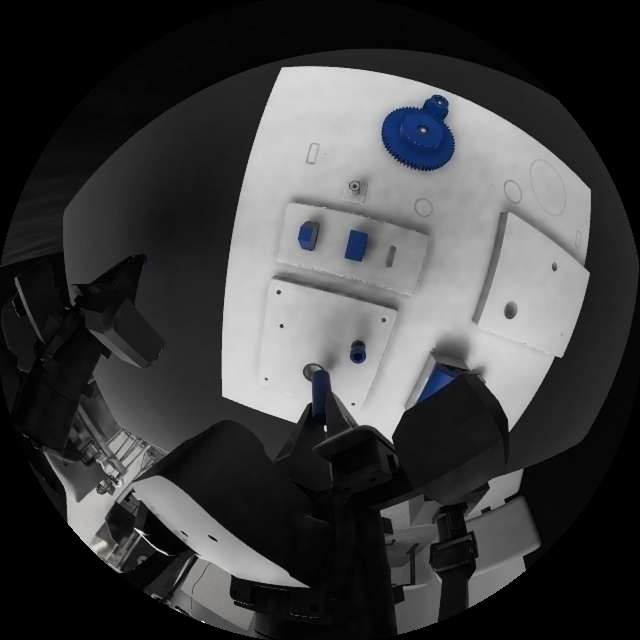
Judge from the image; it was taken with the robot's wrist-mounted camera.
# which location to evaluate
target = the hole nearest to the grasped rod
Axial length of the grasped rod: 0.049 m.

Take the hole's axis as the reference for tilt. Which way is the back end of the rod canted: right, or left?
It's canted right.

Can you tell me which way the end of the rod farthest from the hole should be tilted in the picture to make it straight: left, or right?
Left

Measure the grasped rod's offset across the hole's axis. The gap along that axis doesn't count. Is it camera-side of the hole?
Yes.

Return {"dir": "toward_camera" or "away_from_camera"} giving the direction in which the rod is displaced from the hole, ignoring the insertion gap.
{"dir": "toward_camera"}

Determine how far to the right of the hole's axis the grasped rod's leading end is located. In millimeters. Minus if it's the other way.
6.7

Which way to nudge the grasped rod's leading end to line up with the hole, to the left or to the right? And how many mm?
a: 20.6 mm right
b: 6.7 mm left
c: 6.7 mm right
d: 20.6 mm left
b

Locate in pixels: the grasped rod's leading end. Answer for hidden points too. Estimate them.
(320, 376)

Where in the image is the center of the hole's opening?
(313, 373)

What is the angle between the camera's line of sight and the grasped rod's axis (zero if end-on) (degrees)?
40

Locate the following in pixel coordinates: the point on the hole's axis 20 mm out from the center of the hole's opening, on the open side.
(309, 385)

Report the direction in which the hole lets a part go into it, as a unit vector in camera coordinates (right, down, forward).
[0.17, -0.31, 0.94]

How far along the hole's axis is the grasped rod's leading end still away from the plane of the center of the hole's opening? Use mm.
9.4 mm

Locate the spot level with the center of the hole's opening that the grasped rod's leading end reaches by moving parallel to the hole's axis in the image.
(322, 371)
